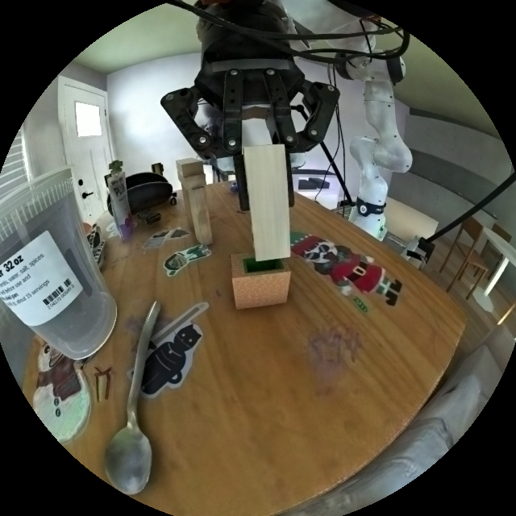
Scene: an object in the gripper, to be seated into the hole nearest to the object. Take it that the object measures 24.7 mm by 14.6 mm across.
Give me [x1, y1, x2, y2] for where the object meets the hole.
[180, 100, 390, 310]
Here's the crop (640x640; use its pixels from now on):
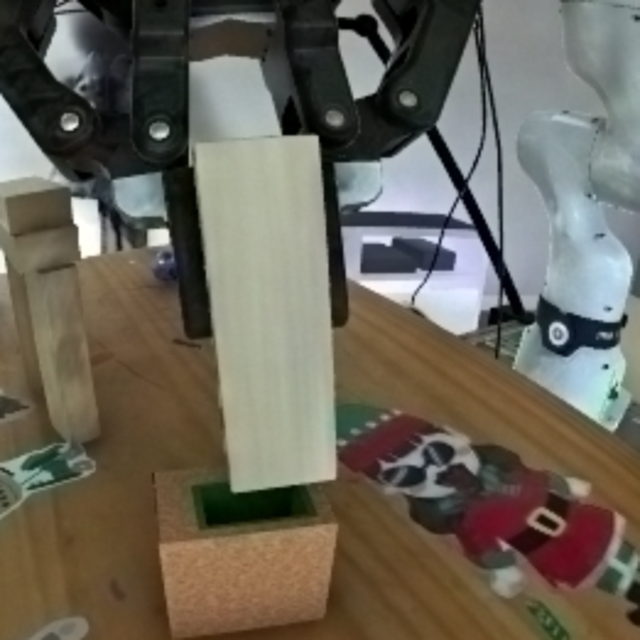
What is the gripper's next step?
Swing the object's rear end 6° to the right and 10° nearer to the camera, pivoting on its bottom. Twist it 3° anticlockwise, as seen from its rear end. Shift the object 7 mm to the left and 5 mm further from the camera. Then guide it straight in.
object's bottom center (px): (279, 473)
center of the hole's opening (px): (252, 500)
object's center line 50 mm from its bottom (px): (262, 260)
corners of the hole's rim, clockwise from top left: (199, 487), (293, 477), (309, 514), (206, 526)
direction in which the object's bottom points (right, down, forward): [0.10, 0.89, 0.45]
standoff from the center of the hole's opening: 12 mm
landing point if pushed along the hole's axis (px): (278, 512)
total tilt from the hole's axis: 11°
